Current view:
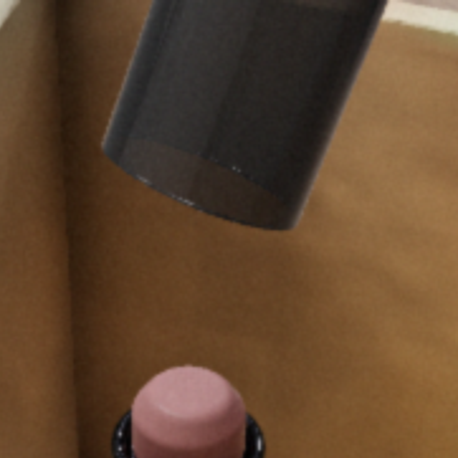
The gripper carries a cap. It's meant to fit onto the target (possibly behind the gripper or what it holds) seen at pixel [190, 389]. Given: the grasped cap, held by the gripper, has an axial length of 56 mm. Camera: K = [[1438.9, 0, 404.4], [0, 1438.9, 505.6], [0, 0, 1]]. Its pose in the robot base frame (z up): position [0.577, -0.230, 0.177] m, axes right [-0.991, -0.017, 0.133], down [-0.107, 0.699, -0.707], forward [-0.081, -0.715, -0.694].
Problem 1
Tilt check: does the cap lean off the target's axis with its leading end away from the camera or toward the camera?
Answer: Toward

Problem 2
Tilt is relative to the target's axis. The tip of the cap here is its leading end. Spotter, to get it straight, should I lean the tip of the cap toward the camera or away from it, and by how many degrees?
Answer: Away from the camera, 18°

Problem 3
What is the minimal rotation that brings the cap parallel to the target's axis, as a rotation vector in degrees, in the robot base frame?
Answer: [-19, 16, 0]

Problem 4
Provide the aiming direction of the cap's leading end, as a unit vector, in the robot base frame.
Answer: [0.28, 0.32, -0.91]

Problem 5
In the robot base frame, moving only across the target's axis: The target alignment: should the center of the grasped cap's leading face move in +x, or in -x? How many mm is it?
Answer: +x, 0.2 mm

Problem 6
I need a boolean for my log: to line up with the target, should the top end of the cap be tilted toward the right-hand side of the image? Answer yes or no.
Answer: no

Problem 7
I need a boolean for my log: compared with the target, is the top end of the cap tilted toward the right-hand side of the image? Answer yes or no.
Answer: yes
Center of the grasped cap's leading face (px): (201, 183)
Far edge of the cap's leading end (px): (193, 154)
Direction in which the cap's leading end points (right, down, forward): [-0.40, 0.83, 0.38]

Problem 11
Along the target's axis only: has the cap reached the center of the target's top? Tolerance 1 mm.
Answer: No
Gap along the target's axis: 23.9 mm
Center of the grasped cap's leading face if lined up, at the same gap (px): (198, 186)
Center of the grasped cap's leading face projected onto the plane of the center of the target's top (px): (193, 386)
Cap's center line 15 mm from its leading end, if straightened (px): (208, 26)
